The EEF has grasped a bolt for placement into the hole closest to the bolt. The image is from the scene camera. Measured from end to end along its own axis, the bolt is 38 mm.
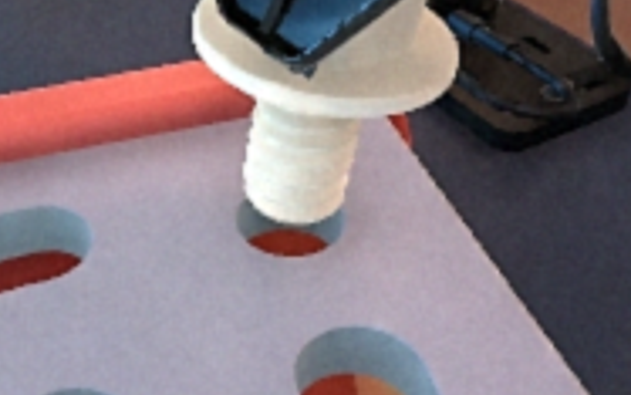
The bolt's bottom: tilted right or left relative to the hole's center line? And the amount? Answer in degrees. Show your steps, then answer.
Bottom at [290, 201]
20 mm back along its center line: [315, 80]
If it were straight, that would be at [293, 82]
The difference has a component of 22.0 px right
At about 7.91 px/mm, that's 22.0 / 7.91 = 2.8 mm
Its upper end leans asin(2.8 / 20) = 8° that way, so its bottom points left
So: left, 8°
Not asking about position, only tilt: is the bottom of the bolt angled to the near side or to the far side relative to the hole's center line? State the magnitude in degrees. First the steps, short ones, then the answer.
If it were straight, the bolt would be seen about 49° from end-on
It's seen about 52° from end-on
Its upper end leans 52 - 49 = 3° to the far side, so its bottom points to the near side
So: near side, 3°
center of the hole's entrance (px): [289, 218]
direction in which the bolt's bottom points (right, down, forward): [-0.07, 0.79, 0.60]
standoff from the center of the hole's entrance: 4.0 mm
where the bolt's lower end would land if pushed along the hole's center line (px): [289, 222]
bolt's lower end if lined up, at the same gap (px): [289, 197]
